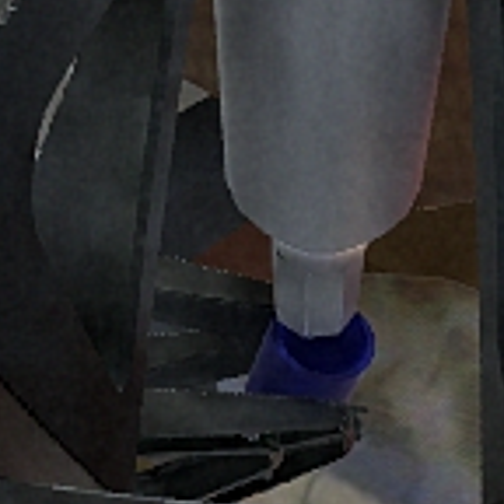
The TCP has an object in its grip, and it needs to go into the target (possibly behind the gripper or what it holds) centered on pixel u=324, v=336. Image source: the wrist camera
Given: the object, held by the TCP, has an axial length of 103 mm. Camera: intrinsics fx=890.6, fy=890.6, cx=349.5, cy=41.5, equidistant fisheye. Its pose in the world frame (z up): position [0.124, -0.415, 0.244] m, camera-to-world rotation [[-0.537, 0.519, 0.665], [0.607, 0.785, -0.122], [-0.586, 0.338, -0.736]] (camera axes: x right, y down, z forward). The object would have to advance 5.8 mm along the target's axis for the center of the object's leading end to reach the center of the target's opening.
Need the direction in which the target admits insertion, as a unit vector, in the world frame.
[0.93, 0.37, 0.04]
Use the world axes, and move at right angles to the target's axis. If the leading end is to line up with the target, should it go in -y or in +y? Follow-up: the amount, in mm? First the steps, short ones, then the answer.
Move right ≈ 3.7 mm, along [-0.34, 0.89, -0.32]
Move away from the camera ≈ -1.0 mm, along [0.15, -0.28, -0.95]
y: 3.7 × 0.89 + -1.0 × -0.28 = 3.6 mm
Final answer: 3.6 mm +y
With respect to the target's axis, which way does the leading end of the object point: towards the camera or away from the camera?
away
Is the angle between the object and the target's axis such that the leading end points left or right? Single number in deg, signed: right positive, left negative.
12
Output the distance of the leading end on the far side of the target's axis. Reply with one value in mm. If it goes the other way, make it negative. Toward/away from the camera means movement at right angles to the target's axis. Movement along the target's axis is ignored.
1.0
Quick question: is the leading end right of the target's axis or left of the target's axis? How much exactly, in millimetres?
3.7 mm left
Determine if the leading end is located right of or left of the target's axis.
left
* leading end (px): (315, 301)
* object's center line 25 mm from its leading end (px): (319, 205)
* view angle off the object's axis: 33°
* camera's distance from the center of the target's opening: 14.9 cm
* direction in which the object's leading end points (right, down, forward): [-0.05, 0.76, 0.65]
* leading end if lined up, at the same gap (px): (334, 316)
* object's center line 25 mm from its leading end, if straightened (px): (362, 197)
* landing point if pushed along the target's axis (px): (305, 322)
